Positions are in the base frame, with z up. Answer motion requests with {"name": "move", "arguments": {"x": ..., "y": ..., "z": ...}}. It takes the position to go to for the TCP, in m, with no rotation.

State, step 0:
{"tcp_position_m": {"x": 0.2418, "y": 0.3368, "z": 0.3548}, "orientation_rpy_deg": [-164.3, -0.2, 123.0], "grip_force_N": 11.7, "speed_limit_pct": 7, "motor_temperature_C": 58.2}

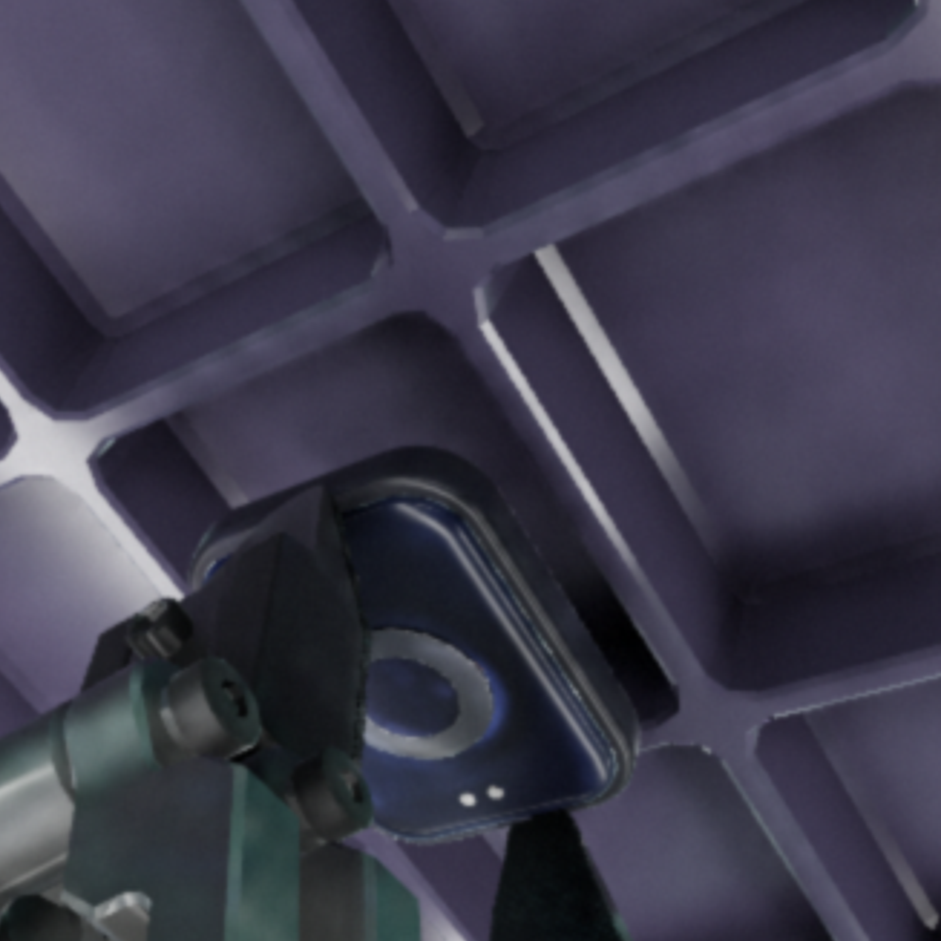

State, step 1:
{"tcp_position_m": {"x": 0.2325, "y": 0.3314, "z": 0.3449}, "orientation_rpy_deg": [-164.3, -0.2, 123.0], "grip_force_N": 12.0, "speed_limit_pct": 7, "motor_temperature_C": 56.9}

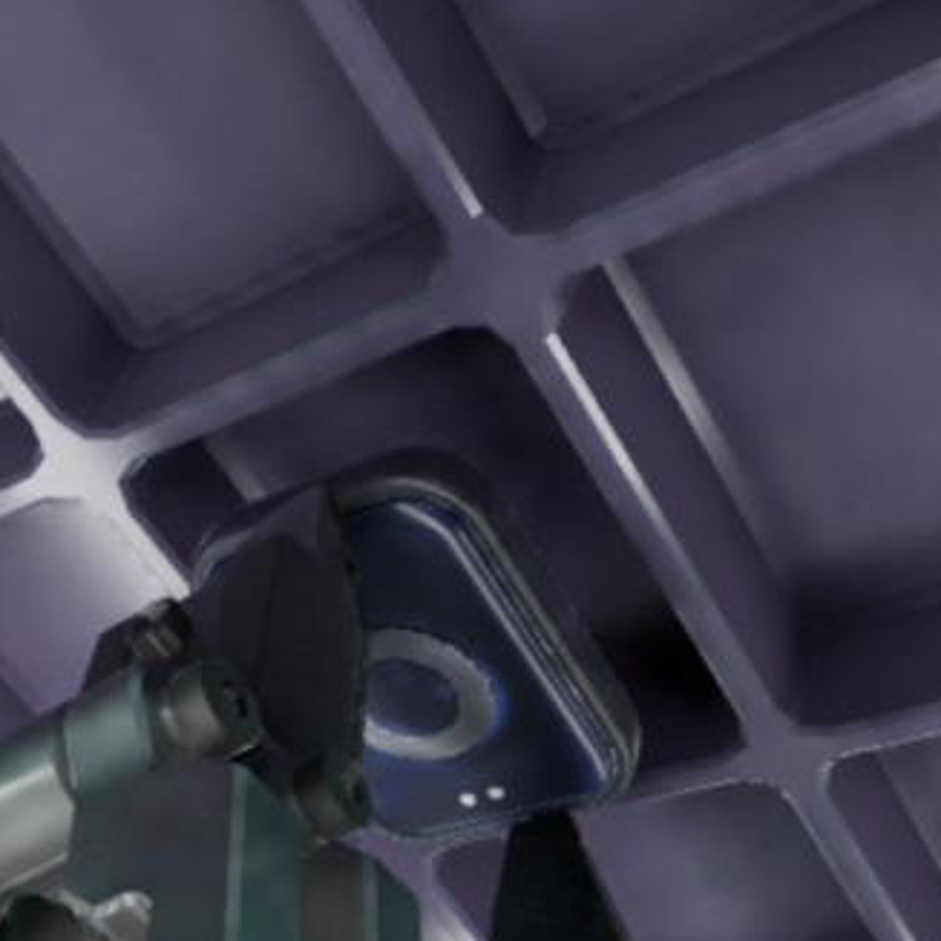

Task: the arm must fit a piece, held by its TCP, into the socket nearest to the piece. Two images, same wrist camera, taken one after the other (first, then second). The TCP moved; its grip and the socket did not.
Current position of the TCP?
{"x": 0.2325, "y": 0.3314, "z": 0.3449}
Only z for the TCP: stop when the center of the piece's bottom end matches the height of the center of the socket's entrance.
{"name": "move", "arguments": {"x": 0.2325, "y": 0.3314, "z": 0.3378}}
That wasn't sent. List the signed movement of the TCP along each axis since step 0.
{"x": -0.0093, "y": -0.0054, "z": -0.0099}
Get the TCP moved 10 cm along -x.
{"name": "move", "arguments": {"x": 0.1325, "y": 0.3314, "z": 0.3449}}
